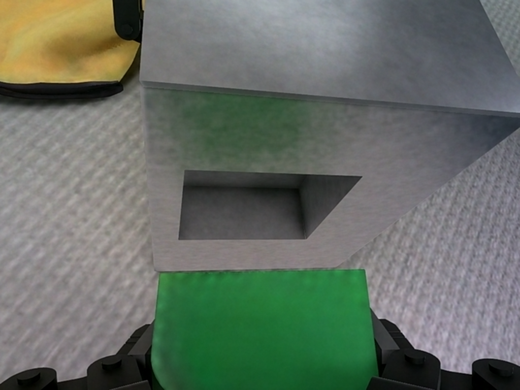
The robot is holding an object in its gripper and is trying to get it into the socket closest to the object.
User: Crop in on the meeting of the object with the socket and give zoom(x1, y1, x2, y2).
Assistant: zoom(130, 70, 450, 390)
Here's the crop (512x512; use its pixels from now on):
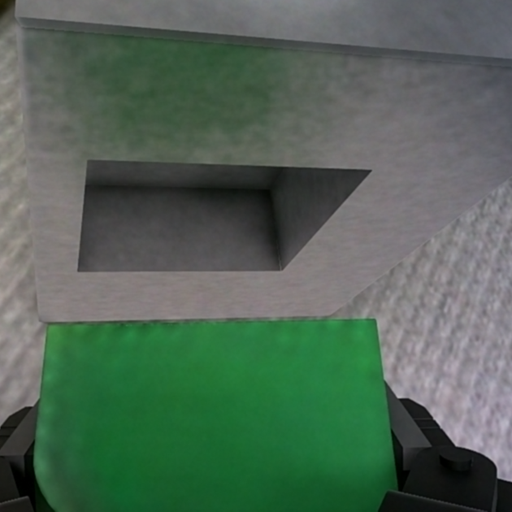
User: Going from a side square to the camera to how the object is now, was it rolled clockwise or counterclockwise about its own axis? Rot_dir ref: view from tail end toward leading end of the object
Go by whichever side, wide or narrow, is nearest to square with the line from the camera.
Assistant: counterclockwise
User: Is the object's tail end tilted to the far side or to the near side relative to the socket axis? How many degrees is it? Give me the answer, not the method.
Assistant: 1 degree to the far side
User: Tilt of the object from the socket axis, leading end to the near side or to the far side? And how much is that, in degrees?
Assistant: 1 degree to the near side
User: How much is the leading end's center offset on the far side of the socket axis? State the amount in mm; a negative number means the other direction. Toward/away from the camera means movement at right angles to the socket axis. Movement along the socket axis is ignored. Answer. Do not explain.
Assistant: 0
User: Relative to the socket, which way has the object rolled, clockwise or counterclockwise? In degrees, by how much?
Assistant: 15 degrees counterclockwise
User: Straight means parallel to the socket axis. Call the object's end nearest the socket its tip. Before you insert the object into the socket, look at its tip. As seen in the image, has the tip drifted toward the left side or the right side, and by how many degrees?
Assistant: The right side, 4 degrees
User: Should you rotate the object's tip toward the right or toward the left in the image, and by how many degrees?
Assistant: Toward the left, 4°
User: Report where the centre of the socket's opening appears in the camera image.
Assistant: (206, 227)
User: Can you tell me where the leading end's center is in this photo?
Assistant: (215, 355)
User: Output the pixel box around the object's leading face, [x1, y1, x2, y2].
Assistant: [46, 317, 376, 380]
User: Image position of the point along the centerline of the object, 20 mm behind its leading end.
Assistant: (216, 447)
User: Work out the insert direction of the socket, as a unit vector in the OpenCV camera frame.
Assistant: [-0.08, -0.89, 0.45]
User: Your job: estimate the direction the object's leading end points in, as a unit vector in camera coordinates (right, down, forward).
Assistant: [-0.01, -0.90, 0.43]
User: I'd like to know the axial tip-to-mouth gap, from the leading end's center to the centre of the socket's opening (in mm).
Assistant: 33
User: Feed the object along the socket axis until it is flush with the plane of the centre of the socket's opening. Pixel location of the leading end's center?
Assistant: (203, 228)
